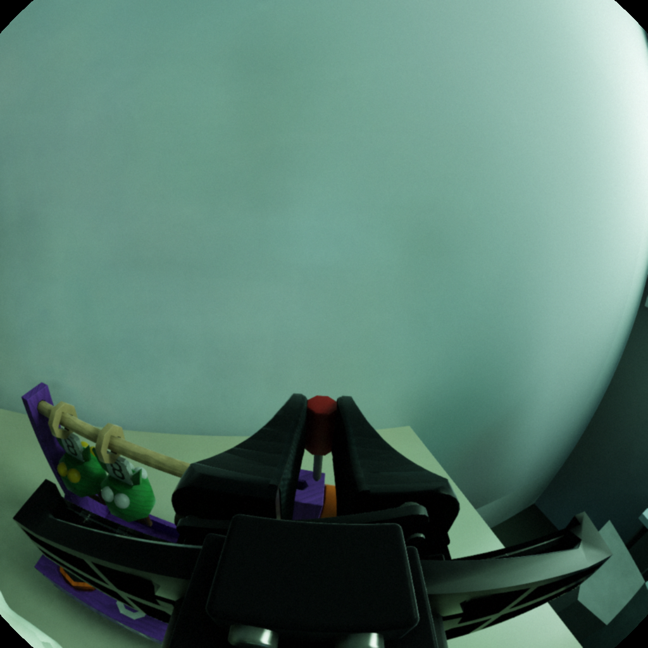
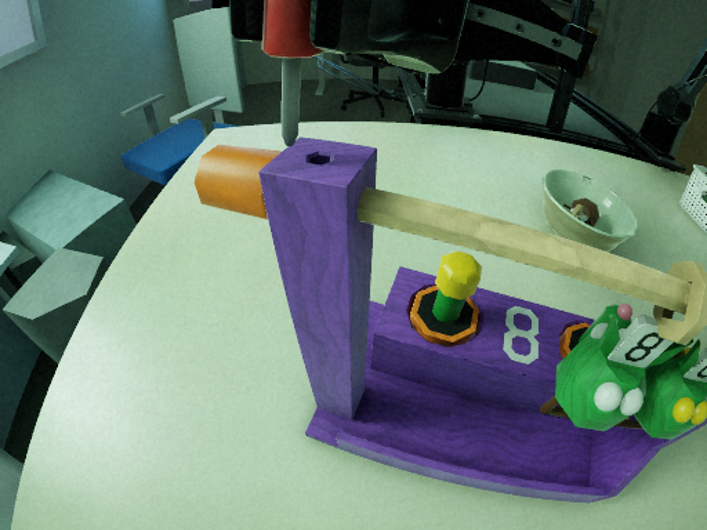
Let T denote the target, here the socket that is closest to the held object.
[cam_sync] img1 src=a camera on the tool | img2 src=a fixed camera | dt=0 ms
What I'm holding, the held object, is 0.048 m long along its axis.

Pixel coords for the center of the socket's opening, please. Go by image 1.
(300, 484)
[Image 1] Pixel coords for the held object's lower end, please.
(316, 479)
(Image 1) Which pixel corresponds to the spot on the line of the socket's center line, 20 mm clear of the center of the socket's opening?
(305, 457)
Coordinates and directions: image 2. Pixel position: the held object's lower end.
(289, 145)
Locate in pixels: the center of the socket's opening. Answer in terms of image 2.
(320, 157)
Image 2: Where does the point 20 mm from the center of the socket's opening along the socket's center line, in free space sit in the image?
(315, 82)
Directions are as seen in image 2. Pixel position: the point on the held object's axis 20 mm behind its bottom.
(291, 69)
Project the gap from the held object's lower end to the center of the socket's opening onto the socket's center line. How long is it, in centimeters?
0.35 cm
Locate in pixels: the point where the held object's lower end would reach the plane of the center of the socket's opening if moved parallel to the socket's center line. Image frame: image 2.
(291, 157)
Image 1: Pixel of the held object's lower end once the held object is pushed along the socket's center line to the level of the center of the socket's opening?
(315, 484)
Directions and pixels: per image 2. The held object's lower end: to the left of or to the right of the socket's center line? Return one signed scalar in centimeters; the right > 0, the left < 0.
-0.75
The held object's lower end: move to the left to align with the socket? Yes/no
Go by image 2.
no
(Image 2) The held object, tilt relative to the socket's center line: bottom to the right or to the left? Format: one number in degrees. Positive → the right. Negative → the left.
-7
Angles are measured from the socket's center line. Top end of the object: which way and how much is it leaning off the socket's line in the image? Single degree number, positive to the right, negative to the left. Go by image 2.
7°
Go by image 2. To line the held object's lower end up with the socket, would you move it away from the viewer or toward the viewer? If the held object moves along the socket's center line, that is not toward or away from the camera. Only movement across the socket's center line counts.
toward
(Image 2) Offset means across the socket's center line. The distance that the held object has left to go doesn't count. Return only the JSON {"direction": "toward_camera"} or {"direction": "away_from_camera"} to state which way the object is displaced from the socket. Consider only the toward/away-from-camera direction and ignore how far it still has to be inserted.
{"direction": "away_from_camera"}
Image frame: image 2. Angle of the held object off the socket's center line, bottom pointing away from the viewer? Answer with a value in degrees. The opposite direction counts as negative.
2
